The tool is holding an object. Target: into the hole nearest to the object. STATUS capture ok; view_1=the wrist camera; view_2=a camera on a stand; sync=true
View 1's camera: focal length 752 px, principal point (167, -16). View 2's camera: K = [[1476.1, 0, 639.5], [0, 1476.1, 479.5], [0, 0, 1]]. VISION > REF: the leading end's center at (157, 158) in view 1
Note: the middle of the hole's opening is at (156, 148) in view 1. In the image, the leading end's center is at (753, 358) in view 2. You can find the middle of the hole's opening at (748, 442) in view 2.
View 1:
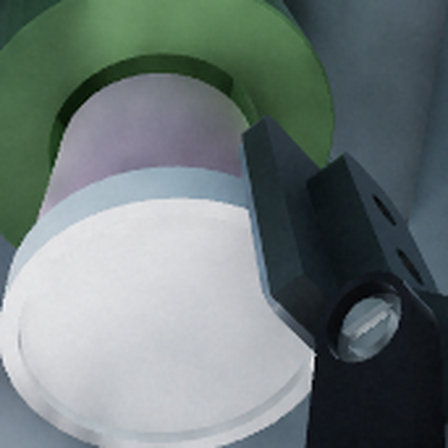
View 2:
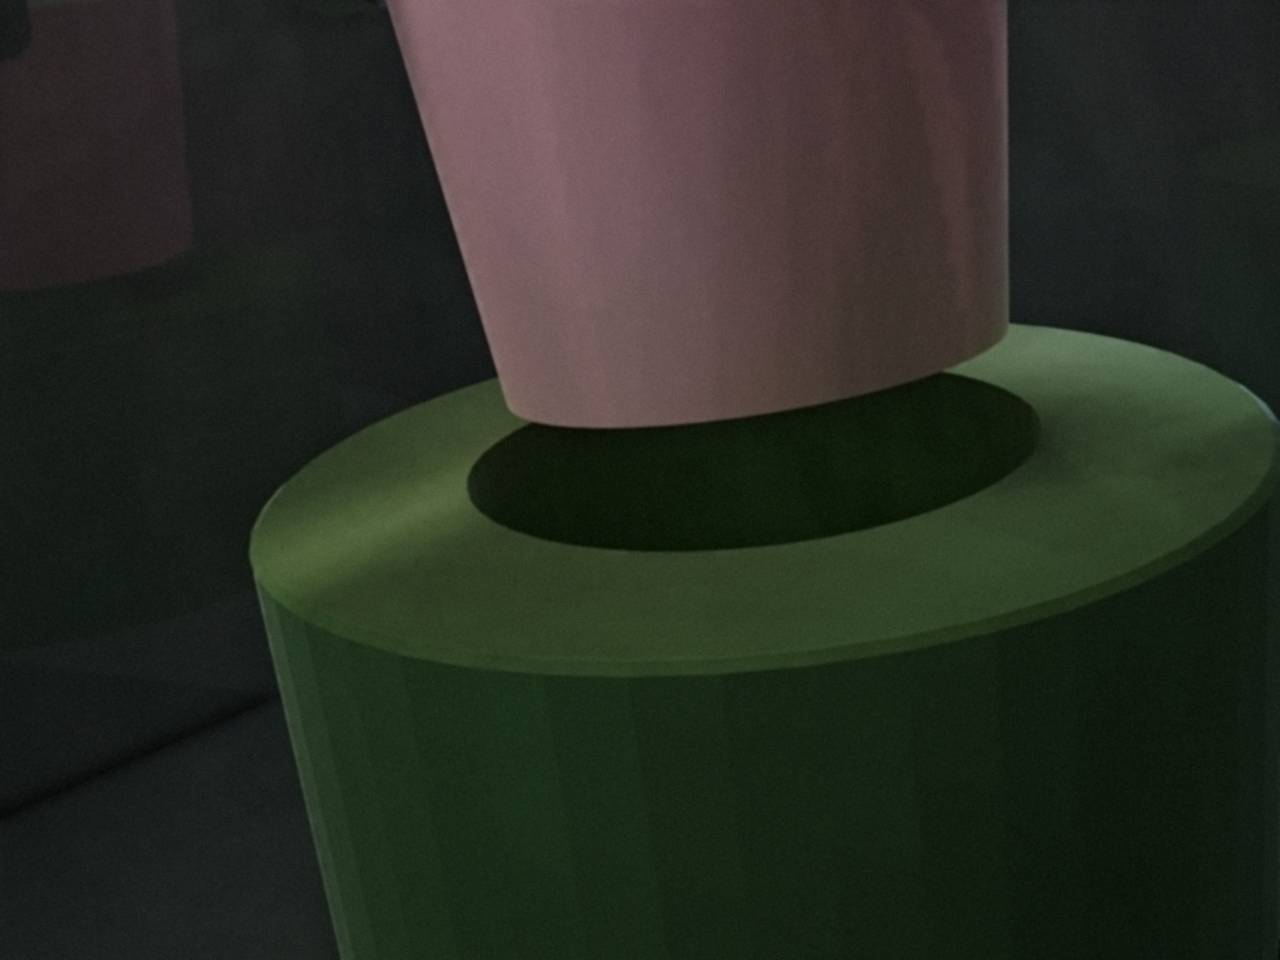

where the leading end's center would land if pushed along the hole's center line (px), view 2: (761, 434)
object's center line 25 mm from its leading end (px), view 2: (709, 68)
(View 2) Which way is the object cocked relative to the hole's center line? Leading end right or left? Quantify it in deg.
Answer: right, 3°
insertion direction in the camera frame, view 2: [0.12, 0.94, 0.32]
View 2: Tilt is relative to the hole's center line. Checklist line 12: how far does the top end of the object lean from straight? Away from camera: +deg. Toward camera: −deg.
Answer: 4°
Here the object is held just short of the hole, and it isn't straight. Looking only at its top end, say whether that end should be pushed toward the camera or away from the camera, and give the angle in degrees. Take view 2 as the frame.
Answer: Toward the camera, 4°
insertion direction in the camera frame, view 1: [-0.13, -0.38, 0.91]
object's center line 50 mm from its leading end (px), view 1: (170, 337)
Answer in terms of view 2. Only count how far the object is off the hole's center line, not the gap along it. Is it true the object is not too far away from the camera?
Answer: No
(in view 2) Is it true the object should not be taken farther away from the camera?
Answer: Yes
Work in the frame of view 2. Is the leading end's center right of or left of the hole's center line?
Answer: right
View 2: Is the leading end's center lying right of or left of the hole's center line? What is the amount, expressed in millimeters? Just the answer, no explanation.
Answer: right, 1.2 mm
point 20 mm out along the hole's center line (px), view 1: (167, 203)
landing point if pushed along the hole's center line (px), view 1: (154, 140)
